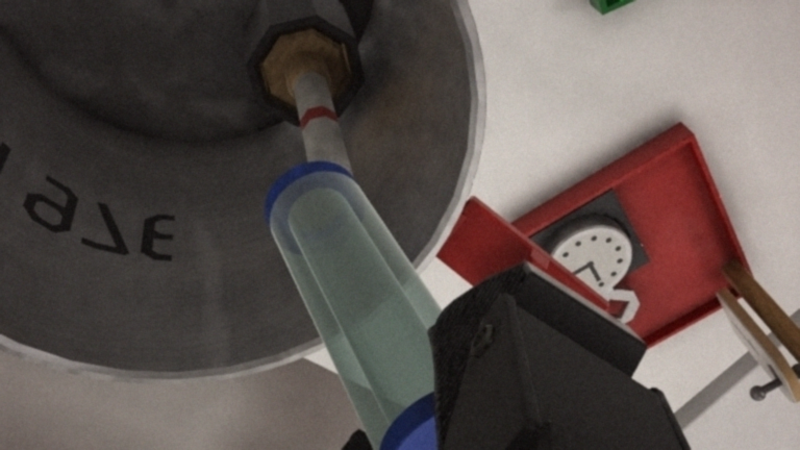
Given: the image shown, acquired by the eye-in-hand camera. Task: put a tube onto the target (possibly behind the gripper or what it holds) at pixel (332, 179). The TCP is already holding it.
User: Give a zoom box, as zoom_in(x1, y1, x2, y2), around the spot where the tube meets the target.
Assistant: zoom_in(210, 120, 410, 320)
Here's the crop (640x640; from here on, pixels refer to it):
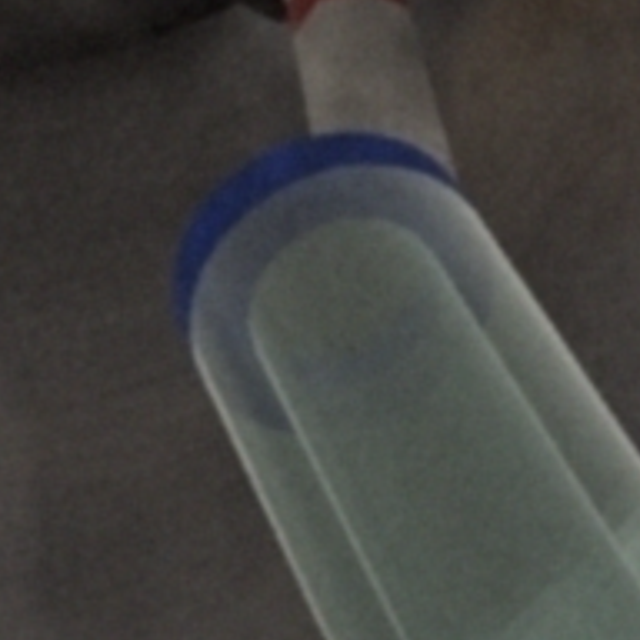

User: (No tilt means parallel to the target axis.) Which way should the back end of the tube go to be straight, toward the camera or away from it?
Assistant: Toward the camera, by 3°.

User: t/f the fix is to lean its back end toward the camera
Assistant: true
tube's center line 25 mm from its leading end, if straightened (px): (355, 428)

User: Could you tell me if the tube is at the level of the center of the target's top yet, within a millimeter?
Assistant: no
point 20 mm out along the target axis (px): (419, 308)
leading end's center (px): (325, 268)
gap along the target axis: 9.0 mm
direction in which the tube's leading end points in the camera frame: [-0.37, -0.53, 0.76]
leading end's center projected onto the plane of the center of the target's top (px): (315, 217)
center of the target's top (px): (391, 192)

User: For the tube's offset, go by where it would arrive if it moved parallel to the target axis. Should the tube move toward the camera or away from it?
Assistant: toward

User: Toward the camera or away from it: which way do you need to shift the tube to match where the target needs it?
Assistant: Toward

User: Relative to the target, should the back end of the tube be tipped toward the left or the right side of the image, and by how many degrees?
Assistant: Toward the left side, 11 degrees
